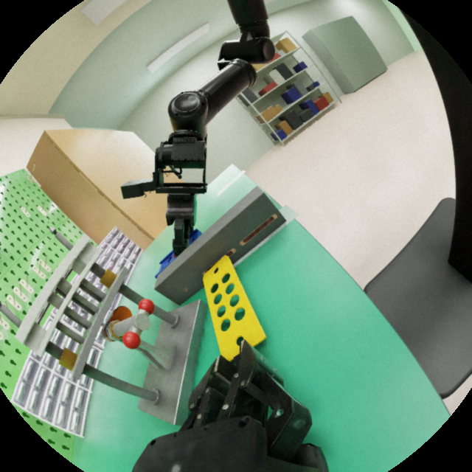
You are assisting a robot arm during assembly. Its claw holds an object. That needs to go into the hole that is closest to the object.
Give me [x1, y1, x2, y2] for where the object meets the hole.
[140, 250, 280, 390]
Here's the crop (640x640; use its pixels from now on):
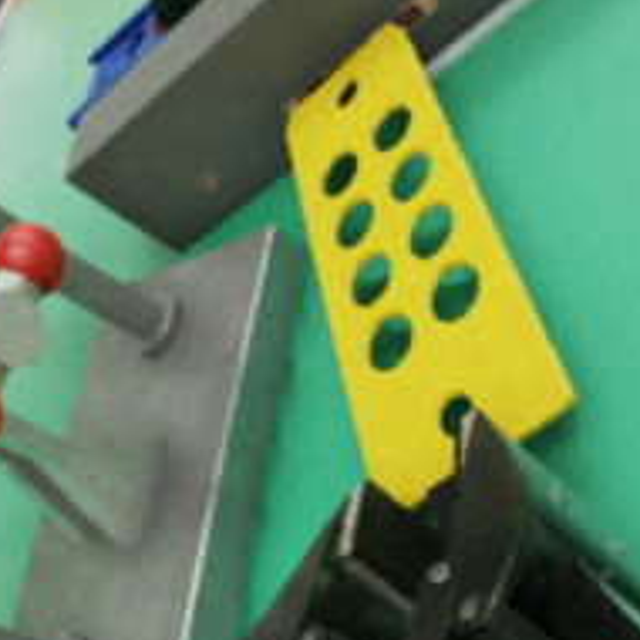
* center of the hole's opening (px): (358, 58)
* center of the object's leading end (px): (340, 70)
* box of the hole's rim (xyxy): [293, 1, 427, 110]
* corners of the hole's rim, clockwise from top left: (293, 100), (414, 1), (427, 12), (307, 110)
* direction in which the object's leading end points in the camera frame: [-0.27, -0.43, 0.86]
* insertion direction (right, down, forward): [-0.14, -0.46, 0.88]
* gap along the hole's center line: 9.6 mm
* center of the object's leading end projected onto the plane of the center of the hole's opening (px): (338, 53)
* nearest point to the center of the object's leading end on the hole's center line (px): (360, 75)
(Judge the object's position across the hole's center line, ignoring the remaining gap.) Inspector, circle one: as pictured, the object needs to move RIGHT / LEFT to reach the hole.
Right
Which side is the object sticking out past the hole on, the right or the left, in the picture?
left
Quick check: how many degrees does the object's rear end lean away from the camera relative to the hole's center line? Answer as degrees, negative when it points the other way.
-1
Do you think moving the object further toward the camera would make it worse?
Yes
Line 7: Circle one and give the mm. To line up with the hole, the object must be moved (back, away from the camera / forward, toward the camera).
Back, away from the camera, 2.6 mm
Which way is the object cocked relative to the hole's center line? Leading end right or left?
left
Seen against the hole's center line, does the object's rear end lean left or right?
right
